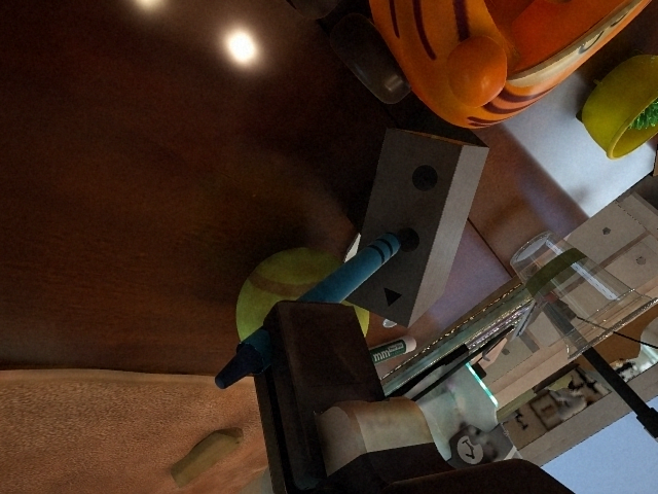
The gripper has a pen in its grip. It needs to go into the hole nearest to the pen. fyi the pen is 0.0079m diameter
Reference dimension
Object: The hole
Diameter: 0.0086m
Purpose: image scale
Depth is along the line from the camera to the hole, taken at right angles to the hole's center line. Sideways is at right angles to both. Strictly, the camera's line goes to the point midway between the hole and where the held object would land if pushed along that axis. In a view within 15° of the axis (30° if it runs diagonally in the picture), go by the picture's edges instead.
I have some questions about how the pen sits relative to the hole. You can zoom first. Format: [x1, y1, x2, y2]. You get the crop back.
[320, 200, 430, 310]
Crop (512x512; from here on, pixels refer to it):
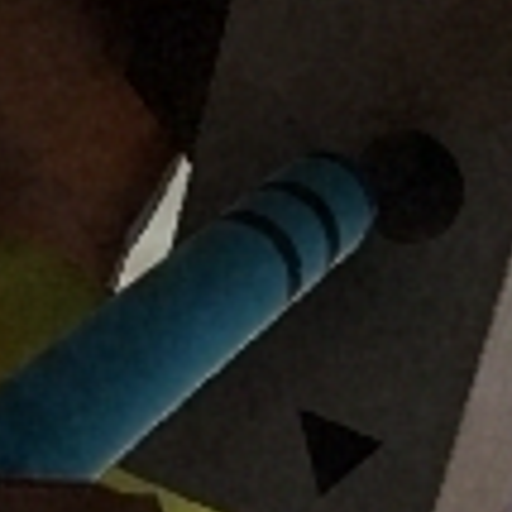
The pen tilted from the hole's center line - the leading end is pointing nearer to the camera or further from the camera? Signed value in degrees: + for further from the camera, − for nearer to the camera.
-7
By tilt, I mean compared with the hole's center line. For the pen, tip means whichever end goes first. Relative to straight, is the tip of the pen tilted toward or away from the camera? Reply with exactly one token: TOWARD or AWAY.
TOWARD
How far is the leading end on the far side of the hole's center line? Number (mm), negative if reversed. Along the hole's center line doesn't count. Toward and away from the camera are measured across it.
4.4
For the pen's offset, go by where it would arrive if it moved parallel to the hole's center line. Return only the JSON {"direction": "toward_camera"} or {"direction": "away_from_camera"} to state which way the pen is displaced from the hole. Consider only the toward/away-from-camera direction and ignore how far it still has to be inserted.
{"direction": "away_from_camera"}
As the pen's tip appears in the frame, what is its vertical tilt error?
Tip tilted up
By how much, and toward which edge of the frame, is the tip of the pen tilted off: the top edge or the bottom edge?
8° toward the top edge
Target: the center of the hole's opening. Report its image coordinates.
(407, 187)
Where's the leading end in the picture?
(330, 197)
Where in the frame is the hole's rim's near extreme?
(458, 164)
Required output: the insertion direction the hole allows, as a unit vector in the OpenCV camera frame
[0.50, -0.17, 0.85]
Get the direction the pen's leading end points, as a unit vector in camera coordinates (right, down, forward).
[0.52, -0.35, 0.78]
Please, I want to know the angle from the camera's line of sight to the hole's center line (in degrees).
22°
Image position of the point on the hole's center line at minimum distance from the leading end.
(390, 195)
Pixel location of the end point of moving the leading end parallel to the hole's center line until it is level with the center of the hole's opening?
(348, 189)
